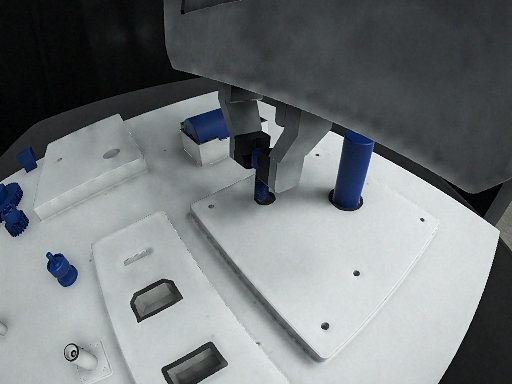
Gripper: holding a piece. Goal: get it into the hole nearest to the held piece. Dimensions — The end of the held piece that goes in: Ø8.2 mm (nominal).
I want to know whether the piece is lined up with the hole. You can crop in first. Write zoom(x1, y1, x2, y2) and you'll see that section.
zoom(210, 120, 310, 220)
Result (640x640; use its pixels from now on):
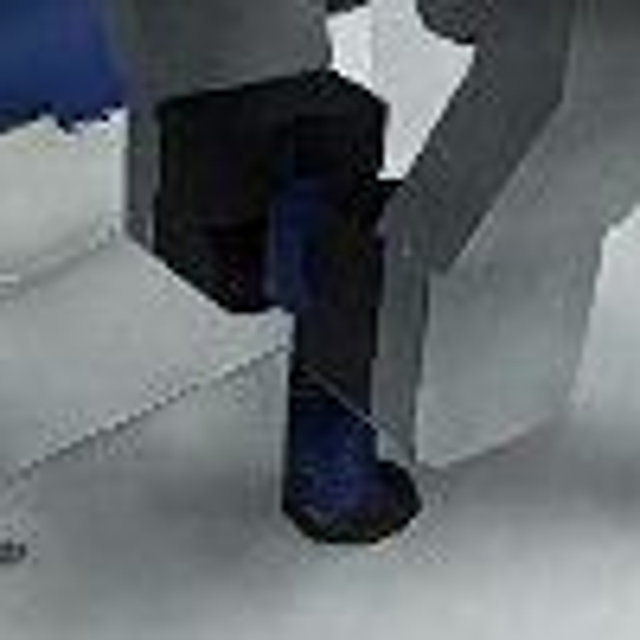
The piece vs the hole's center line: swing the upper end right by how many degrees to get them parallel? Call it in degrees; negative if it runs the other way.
-5
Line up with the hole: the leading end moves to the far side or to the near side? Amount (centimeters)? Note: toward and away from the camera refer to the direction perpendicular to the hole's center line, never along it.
far side, 0.1 cm
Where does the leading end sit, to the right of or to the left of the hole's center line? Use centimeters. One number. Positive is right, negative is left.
-0.2
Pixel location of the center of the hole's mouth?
(351, 498)
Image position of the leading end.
(326, 487)
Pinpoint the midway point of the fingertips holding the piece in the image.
(333, 345)
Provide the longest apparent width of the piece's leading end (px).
91 px
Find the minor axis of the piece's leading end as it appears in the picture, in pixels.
53 px
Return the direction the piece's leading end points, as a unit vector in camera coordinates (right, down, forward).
[-0.05, 0.81, 0.58]
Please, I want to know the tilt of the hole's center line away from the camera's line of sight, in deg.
49 degrees
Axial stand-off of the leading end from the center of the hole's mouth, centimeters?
0.2 cm
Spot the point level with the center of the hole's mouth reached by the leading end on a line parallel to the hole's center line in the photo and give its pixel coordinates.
(327, 506)
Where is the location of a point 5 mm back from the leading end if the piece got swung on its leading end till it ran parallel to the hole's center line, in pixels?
(325, 444)
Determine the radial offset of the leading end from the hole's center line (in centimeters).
0.2 cm
